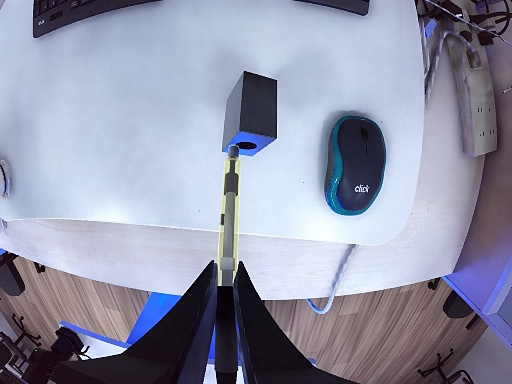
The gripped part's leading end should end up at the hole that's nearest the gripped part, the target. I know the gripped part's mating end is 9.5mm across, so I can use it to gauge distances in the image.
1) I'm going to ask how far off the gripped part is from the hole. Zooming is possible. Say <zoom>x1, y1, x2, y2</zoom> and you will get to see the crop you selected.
<zoom>180, 110, 280, 210</zoom>
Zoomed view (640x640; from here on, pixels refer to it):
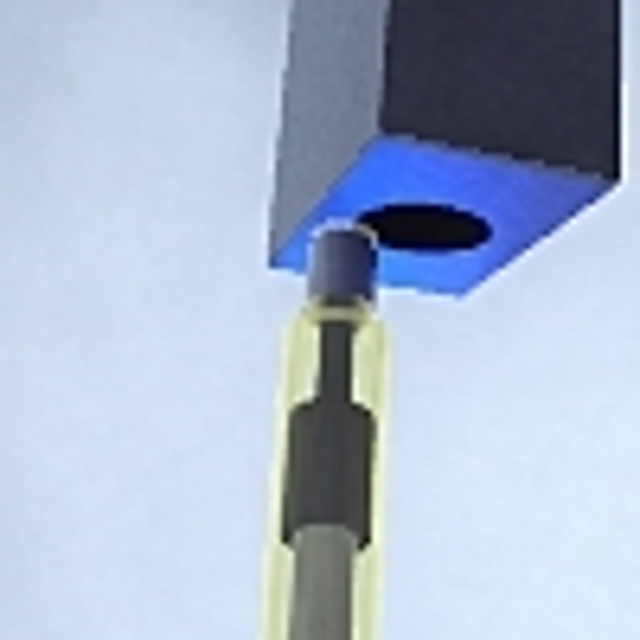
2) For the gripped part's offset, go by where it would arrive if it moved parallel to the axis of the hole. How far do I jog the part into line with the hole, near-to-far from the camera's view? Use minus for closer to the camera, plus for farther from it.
+4.5 mm
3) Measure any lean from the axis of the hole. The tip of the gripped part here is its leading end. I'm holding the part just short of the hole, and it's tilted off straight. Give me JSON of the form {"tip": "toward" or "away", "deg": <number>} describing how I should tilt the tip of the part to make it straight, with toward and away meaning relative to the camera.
{"tip": "toward", "deg": 18}
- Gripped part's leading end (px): [344, 238]
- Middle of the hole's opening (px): [422, 229]
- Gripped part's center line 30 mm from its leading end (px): [325, 527]
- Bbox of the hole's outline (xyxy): [351, 203, 492, 253]
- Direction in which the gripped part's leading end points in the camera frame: [0.00, -0.89, 0.45]
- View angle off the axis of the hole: 69°
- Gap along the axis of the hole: 3.1 mm
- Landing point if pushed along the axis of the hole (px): [346, 208]
